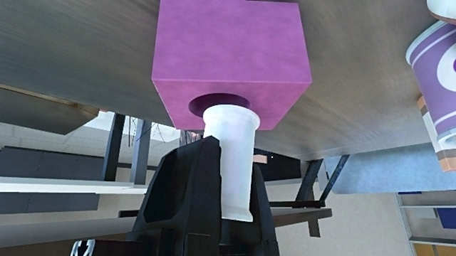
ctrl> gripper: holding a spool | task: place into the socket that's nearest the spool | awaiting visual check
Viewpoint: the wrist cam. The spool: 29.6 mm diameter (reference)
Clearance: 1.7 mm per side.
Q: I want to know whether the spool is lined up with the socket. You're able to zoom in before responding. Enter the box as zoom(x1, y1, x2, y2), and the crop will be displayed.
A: zoom(180, 70, 340, 230)
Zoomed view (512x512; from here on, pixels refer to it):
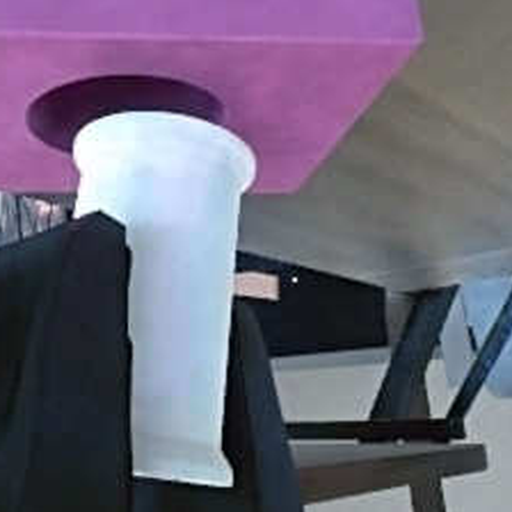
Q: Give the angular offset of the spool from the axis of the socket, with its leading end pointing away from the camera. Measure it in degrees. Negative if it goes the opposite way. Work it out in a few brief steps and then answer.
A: If it were straight, the spool would be seen about 68° from end-on
It's seen about 63° from end-on
Its rear end leans 68 - 63 = 5° closer to the camera, so its leading end points farther from the camera
=> 5
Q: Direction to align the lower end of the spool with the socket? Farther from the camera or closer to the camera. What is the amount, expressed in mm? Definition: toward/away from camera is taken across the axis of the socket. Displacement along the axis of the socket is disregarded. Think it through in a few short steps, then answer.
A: Leading end at [164, 157], socket at [127, 123]
Gap along the axis ≈ 5.9 mm
Pushed straight in, it lands at [163, 125]
Its miss has a component of 2.2 px farther from the camera
Scale that way ≈ 2.54 px/mm
Offset = 2.2 / 2.54 = 0.9 mm
=> Closer, 0.9 mm
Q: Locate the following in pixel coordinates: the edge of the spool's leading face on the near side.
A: [167, 111]
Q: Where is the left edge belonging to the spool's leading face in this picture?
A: [75, 147]
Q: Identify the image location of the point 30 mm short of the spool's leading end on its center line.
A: [140, 339]
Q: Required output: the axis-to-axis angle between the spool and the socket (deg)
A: 10°
